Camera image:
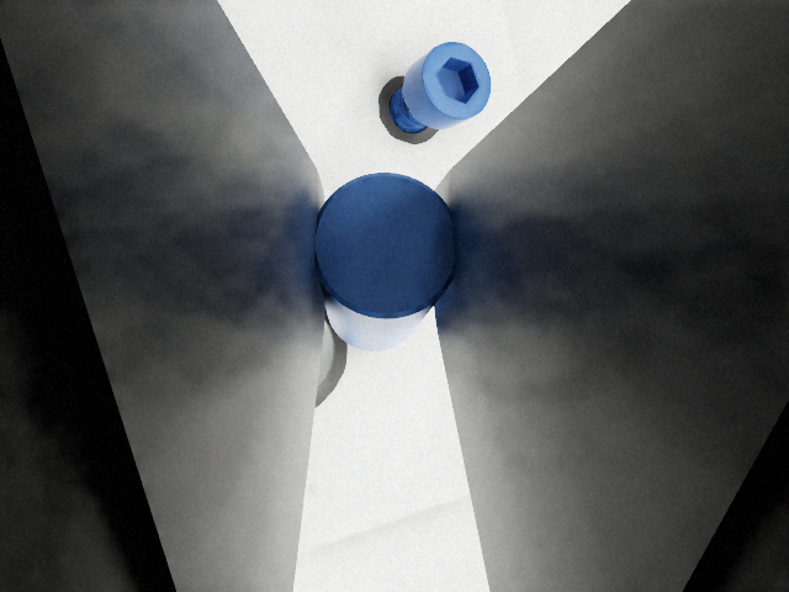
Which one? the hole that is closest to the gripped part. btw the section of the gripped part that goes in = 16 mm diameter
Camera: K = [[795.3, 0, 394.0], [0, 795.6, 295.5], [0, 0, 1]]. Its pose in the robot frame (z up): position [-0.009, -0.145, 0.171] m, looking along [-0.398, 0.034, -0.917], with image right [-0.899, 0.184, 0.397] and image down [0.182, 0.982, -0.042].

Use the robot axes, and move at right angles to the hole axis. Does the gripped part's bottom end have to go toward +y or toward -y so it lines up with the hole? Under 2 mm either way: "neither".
+y

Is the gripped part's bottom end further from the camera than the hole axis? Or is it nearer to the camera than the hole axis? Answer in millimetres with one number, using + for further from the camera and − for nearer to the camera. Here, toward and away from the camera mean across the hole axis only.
13.7

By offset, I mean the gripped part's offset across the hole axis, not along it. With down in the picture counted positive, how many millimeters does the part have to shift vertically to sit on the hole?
7.5 mm

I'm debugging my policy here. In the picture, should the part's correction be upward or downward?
Downward

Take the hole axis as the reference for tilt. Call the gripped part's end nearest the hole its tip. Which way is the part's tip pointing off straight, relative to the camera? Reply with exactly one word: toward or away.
away

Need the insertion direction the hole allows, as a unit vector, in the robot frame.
[0.00, 0.00, -1.00]

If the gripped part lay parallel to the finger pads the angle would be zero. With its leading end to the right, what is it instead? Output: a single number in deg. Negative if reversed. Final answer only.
0

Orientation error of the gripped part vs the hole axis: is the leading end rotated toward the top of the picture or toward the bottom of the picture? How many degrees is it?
6° down

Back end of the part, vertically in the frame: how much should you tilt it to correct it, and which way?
6°, down

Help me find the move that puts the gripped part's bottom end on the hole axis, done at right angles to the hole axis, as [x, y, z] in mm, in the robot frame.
[14.8, 4.9, 0.0]
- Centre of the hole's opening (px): (286, 350)
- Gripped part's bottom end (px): (373, 304)
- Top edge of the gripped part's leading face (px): (372, 257)
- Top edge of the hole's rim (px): (286, 299)
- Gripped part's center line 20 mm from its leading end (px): (377, 286)
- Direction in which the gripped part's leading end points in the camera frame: [-0.05, 0.14, 0.99]
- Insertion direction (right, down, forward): [-0.40, 0.04, 0.92]
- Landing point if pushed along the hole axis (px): (362, 305)
